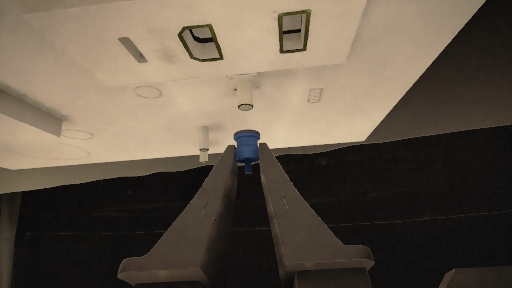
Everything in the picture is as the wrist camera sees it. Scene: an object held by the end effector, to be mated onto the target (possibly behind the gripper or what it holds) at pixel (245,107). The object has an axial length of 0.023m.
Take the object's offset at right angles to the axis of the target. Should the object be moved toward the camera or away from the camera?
toward the camera
